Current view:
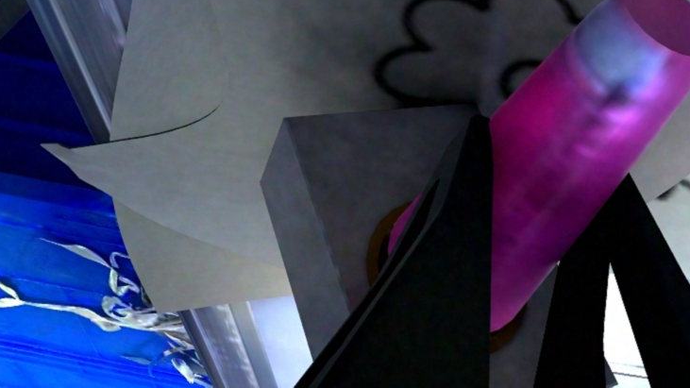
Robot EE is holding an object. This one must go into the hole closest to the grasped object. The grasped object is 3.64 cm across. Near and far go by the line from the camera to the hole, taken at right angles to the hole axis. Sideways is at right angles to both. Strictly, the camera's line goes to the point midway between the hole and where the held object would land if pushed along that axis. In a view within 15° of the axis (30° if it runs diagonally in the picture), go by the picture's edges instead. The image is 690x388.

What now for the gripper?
Move the object 3 mm away from the viewer. Then guide it straight in.

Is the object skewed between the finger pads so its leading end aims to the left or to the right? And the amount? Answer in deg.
2 degrees right

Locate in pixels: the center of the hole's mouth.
[449, 273]

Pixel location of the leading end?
[459, 262]

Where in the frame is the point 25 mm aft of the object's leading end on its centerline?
[505, 208]

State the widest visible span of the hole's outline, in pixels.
152

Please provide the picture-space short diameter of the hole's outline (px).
124

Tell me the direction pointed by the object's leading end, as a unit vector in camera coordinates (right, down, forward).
[-0.40, 0.61, 0.69]

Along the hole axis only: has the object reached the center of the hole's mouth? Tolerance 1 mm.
no

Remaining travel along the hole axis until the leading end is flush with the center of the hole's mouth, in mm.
10 mm

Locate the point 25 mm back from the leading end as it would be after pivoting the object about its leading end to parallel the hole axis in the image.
[505, 208]

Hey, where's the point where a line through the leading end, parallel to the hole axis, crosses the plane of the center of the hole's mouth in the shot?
[443, 280]

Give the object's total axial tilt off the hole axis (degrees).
0
